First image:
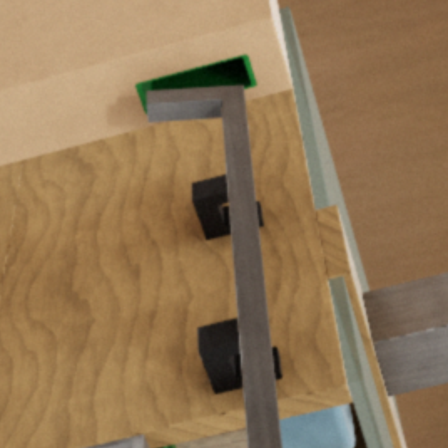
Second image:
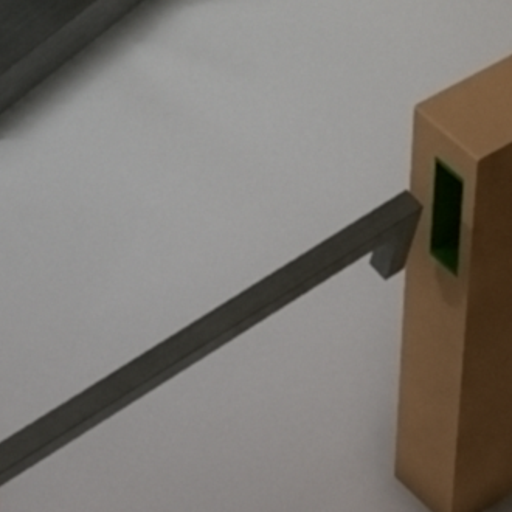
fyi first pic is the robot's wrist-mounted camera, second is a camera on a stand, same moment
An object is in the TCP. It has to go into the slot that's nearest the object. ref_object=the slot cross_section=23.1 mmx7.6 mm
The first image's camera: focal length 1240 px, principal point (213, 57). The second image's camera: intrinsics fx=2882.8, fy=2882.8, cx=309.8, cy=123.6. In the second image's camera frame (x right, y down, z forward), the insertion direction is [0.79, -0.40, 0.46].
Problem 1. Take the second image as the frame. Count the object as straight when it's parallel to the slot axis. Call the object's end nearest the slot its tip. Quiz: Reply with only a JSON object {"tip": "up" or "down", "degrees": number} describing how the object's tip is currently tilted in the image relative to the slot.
{"tip": "up", "degrees": 3.2}
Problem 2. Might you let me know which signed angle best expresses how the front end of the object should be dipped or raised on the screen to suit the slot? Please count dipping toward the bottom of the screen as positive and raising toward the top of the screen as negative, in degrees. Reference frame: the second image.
+3.2°
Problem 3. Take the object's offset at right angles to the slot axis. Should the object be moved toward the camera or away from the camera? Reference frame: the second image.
toward the camera
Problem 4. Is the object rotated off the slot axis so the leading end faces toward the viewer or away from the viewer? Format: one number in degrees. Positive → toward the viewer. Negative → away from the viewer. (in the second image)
-1.3
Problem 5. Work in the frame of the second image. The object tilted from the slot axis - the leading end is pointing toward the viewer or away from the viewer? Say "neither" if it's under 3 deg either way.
neither
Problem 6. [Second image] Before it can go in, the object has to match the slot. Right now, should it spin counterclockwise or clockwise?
counterclockwise
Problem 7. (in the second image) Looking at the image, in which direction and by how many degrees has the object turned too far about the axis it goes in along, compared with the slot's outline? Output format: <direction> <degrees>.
clockwise 13.1
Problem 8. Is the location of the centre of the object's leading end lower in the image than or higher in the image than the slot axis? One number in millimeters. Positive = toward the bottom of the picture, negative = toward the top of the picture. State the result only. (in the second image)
-1.7
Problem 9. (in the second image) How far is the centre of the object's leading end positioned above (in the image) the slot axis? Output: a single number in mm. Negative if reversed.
1.7
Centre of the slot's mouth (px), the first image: (196, 84)
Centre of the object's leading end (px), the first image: (195, 96)
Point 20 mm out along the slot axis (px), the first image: (198, 135)
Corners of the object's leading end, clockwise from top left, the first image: (146, 90), (243, 84), (244, 103), (148, 109)
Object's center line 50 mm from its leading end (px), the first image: (203, 258)
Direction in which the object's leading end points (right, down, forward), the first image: [-0.04, -0.54, 0.84]
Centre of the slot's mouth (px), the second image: (446, 217)
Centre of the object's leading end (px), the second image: (405, 229)
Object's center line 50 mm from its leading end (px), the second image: (198, 360)
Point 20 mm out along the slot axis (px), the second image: (362, 263)
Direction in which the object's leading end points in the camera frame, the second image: [0.75, -0.45, 0.49]
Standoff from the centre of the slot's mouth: 8.2 mm
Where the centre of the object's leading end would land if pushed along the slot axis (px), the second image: (439, 210)
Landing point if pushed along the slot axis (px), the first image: (194, 77)
